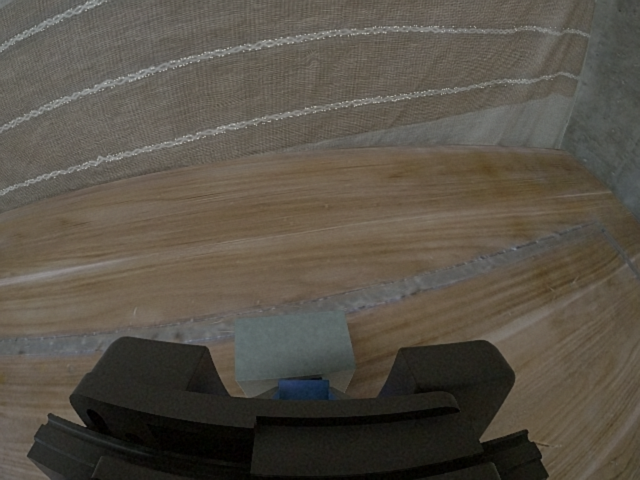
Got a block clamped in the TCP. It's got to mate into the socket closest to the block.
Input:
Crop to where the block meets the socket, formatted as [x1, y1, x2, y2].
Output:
[240, 320, 360, 440]
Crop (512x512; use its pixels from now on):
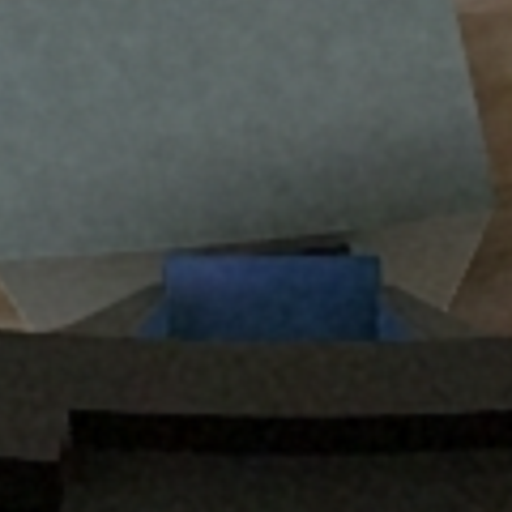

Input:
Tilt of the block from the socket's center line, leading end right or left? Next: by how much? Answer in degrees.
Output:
Right, 7.1°

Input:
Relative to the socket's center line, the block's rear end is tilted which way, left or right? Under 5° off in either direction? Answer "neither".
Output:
Left

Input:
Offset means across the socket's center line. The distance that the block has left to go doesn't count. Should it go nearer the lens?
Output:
No

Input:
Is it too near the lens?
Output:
Yes

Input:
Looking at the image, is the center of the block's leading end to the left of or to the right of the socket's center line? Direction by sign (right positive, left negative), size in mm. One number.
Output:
0.8

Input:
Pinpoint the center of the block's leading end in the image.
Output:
(273, 281)

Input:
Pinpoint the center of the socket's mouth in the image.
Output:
(267, 280)

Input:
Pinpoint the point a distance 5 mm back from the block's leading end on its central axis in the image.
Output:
(273, 318)

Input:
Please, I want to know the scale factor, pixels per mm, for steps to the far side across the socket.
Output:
1.9

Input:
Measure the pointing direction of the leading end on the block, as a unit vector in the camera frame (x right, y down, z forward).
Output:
[-0.02, -0.73, 0.68]

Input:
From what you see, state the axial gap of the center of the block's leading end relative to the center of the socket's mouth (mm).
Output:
4.1 mm

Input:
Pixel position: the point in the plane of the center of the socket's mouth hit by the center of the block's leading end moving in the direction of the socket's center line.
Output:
(269, 251)
